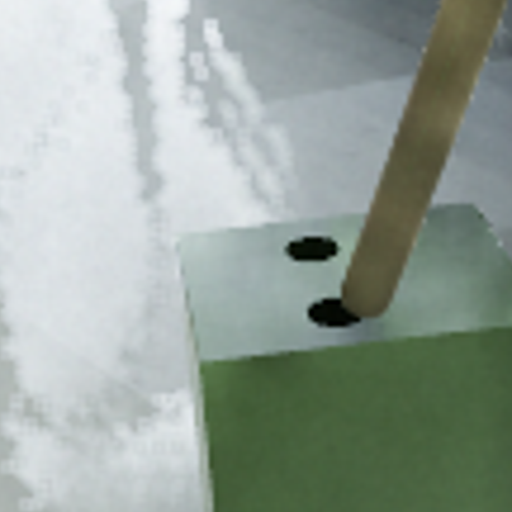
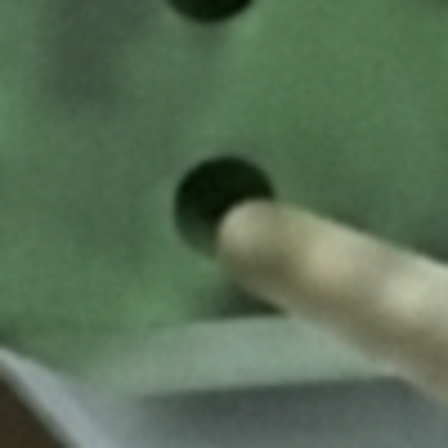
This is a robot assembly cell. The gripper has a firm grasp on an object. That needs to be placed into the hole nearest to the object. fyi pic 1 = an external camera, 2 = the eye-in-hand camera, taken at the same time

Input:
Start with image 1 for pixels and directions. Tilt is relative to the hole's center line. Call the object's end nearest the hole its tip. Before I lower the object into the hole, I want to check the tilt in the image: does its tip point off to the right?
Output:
No
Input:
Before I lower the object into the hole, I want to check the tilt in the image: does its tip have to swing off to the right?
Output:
Yes
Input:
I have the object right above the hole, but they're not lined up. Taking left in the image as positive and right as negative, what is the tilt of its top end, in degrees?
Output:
-18°
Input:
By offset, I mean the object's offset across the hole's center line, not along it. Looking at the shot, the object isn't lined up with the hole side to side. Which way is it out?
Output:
Right
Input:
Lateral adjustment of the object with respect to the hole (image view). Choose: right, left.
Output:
Left
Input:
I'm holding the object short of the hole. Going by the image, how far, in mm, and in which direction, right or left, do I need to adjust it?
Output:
2.8 mm, left
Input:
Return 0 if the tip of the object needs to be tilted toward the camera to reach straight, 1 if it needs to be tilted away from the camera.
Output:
0
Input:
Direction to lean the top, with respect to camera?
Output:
Away from the camera.
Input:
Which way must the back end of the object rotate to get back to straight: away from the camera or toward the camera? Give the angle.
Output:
Away from the camera, 8°
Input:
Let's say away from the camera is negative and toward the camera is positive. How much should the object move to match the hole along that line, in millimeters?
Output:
-2.2 mm
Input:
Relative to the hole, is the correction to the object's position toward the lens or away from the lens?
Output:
Away from the lens
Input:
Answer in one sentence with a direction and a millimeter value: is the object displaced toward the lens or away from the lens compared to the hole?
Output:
It is displaced 2.2 mm toward the lens.
